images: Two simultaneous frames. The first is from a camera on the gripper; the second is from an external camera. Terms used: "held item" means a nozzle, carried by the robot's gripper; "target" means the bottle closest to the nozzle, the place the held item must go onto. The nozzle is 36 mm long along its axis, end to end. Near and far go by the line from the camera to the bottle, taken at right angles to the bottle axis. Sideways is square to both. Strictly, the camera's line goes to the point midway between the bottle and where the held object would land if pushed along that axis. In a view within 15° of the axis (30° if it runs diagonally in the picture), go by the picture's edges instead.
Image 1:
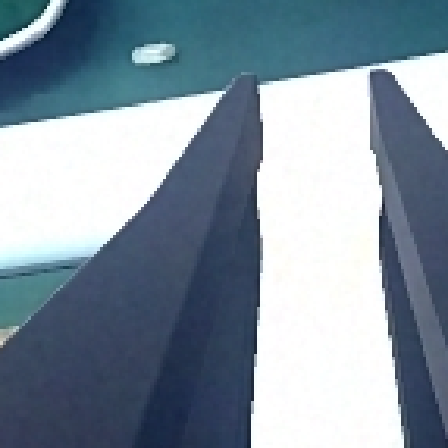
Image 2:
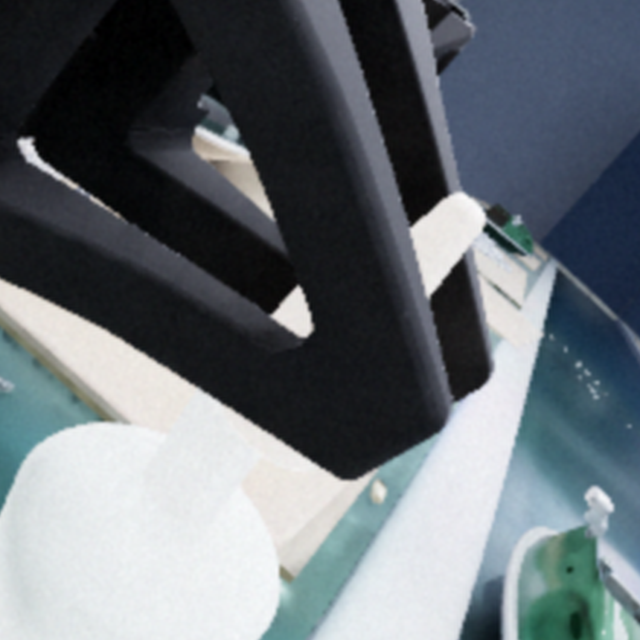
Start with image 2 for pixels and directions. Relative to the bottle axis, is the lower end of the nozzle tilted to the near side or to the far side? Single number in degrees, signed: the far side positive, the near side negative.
+8
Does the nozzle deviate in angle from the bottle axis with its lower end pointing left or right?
Left
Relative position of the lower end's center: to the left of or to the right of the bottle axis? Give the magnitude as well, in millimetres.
Right, 4.2 mm
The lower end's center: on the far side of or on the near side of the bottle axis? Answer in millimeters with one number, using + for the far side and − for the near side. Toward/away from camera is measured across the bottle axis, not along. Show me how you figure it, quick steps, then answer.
Image 2: lower end at (275, 416), bottle at (243, 405)
Image 1: lower end at (322, 247), bottle at (297, 301)
Let g be the gap along the axis, d the offset away from image 2's camera, and s the offset to the right in image 2
s ≈ 4.2 mm
In image 2 it looks 1.2 mm out along the axis: 0.9 g + 0.43 d - 0.01 s = 1.2
In image 1 it looks 6.8 mm across the axis (right is positive): -0.94 d + 0.35 s = 6.8
Solving: g = 4.1 mm, d = -5.7 mm
So: -5.7
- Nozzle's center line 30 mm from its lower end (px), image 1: (310, 124)
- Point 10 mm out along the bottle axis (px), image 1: (282, 277)
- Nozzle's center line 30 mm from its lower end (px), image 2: (439, 247)
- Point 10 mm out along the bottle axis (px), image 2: (285, 349)
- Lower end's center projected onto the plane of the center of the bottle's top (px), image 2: (257, 439)
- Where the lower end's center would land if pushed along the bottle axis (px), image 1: (326, 257)
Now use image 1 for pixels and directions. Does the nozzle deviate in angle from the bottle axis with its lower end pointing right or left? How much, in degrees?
Left, 9°
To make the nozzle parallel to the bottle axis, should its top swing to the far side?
No
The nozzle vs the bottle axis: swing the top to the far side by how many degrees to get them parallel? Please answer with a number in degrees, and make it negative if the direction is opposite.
-2
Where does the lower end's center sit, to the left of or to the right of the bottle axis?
Right
